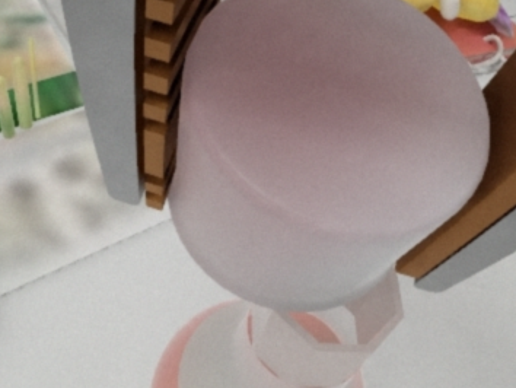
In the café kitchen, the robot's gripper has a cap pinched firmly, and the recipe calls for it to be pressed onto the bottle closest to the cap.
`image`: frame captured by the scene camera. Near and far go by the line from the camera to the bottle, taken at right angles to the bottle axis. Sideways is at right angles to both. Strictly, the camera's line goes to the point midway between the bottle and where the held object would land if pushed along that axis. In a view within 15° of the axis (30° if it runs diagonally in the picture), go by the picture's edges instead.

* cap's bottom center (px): (294, 187)
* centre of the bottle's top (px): (338, 288)
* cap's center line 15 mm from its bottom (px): (328, 123)
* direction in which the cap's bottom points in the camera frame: [-0.28, 0.42, 0.86]
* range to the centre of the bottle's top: 8.9 cm
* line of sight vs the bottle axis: 34°
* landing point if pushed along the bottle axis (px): (257, 280)
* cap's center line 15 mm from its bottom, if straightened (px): (331, 99)

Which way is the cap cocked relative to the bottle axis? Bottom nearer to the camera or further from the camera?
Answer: further

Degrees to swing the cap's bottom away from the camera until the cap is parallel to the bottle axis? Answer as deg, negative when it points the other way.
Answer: -12

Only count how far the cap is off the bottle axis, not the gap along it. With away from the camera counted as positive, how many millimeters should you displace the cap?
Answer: 6 mm

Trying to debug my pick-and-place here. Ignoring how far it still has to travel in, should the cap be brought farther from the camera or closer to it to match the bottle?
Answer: Farther
